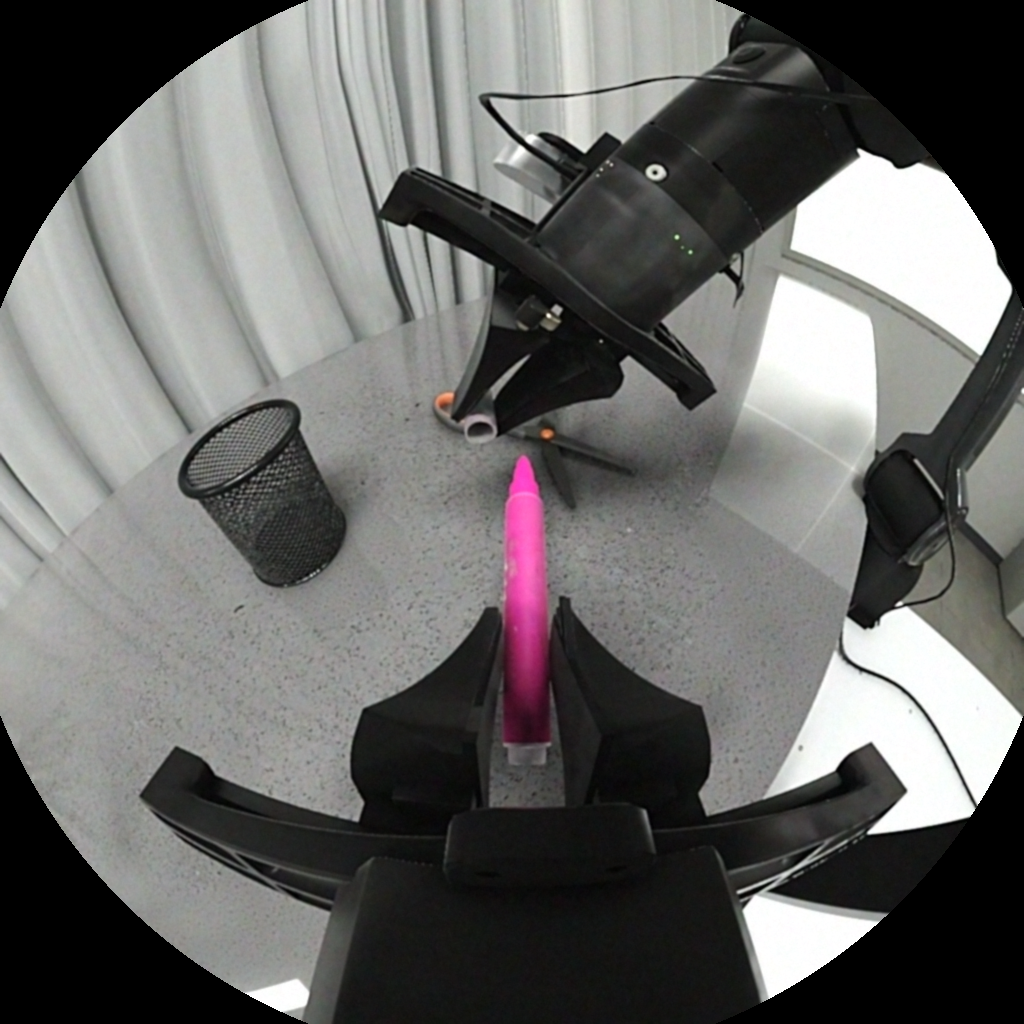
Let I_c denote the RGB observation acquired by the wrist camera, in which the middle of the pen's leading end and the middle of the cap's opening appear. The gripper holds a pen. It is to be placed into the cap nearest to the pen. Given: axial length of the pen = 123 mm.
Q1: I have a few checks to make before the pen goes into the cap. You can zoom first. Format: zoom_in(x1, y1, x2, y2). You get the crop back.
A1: zoom_in(430, 370, 620, 560)
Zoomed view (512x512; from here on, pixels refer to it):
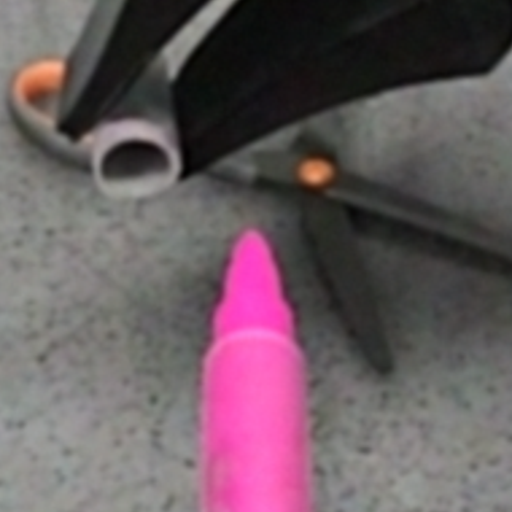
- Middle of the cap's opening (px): (135, 167)
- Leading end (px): (251, 235)
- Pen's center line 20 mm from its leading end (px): (253, 332)
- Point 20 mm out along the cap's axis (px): (142, 245)
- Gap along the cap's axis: 15.0 mm
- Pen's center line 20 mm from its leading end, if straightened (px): (269, 323)
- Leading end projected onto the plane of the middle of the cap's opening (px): (240, 178)
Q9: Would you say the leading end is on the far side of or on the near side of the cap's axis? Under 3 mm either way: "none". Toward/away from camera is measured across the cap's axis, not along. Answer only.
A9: Far side
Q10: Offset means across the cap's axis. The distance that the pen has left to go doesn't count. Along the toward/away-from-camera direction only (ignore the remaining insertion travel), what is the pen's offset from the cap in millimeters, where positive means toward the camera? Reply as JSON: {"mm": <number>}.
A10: {"mm": -5.8}
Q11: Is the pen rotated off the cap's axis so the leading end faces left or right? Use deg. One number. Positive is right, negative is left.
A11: +7
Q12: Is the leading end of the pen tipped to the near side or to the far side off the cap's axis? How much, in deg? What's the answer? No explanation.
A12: 5 deg to the near side
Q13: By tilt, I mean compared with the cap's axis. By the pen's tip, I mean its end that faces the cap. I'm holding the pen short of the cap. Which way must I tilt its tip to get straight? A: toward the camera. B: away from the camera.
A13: B
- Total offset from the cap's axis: 18.7 mm
